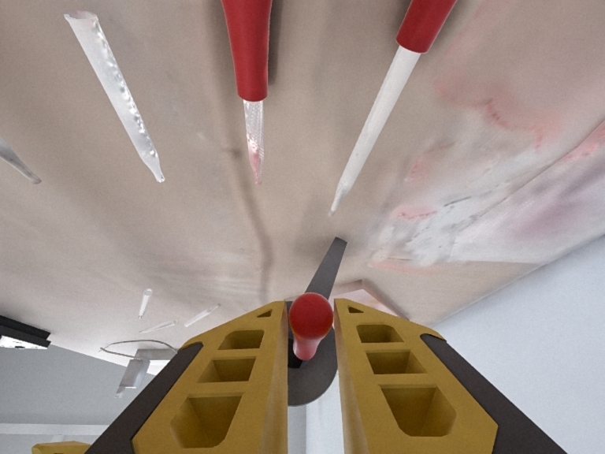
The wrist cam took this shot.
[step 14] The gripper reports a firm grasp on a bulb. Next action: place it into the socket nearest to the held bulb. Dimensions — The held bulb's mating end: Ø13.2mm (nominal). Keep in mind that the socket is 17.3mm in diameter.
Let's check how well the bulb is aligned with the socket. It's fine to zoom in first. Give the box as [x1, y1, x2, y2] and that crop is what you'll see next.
[250, 270, 370, 390]
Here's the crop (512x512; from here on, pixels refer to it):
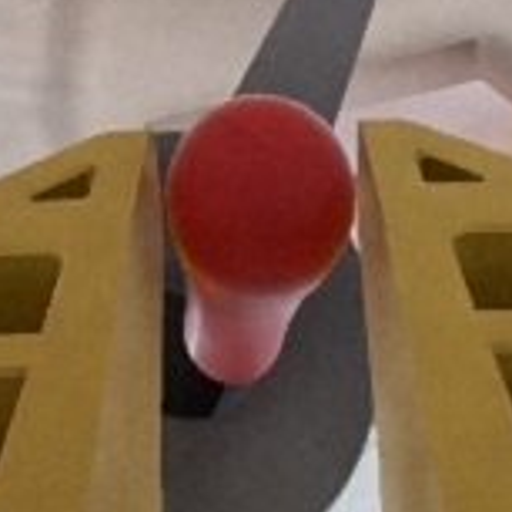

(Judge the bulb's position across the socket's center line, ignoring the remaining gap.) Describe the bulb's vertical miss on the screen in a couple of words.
Too far down

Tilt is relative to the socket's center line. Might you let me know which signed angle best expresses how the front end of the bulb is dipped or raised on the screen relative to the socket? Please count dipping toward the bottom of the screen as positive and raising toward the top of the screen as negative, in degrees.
+7°

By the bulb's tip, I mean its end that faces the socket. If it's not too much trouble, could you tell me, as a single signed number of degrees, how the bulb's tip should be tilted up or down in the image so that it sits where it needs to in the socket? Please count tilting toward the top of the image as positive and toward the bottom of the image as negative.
+7°

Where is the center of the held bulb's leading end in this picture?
[233, 330]

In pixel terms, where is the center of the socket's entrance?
[190, 326]

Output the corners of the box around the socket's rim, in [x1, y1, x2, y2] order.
[111, 243, 268, 419]

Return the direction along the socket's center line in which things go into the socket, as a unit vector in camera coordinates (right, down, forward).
[-0.19, 0.61, 0.77]

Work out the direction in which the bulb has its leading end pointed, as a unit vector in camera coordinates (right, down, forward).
[-0.06, 0.71, 0.70]

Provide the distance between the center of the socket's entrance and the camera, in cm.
12.1 cm

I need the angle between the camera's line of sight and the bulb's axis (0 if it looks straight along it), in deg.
18 degrees

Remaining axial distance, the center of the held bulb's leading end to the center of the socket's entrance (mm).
Can't tell exactly when looking along the axis: probably 0 to 10 mm. A side view would help.

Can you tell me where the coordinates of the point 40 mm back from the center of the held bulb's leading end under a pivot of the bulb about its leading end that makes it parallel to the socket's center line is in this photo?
[337, 223]

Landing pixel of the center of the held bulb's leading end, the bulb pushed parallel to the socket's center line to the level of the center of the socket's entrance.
[224, 339]
